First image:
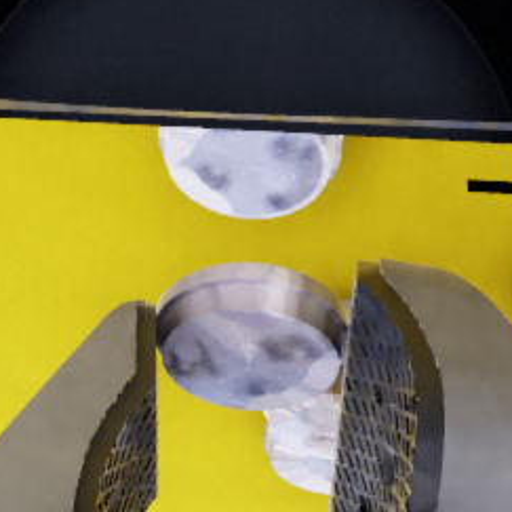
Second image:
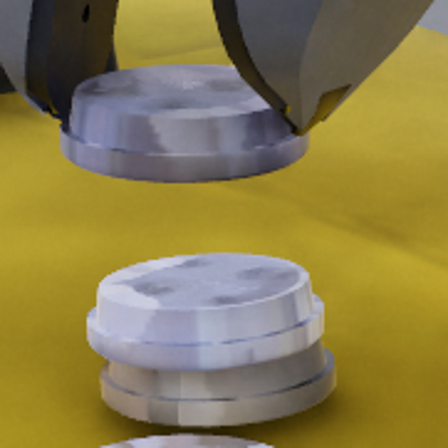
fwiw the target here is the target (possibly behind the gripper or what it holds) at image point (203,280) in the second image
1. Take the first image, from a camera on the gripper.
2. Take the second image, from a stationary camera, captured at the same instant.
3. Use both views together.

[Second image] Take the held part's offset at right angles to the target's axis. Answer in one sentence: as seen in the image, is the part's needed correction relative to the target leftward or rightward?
Its needed correction is rightward.

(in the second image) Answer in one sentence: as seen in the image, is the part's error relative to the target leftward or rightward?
Its error is leftward.

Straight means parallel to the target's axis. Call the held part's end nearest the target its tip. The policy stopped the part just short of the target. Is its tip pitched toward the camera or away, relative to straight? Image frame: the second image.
Its tip is pitched away from the camera.

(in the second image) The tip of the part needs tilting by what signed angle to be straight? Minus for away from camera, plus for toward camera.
+2°

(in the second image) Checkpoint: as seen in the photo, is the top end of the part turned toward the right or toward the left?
right

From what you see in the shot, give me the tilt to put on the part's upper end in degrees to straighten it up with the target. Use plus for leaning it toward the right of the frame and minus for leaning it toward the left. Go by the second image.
-3°

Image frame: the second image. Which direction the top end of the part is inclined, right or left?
It is inclined to the right.

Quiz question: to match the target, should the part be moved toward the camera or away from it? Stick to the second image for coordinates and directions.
Away from it

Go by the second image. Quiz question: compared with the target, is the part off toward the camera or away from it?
Toward it

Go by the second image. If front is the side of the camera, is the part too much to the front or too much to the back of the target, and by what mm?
Too much to the front, 12.2 mm.
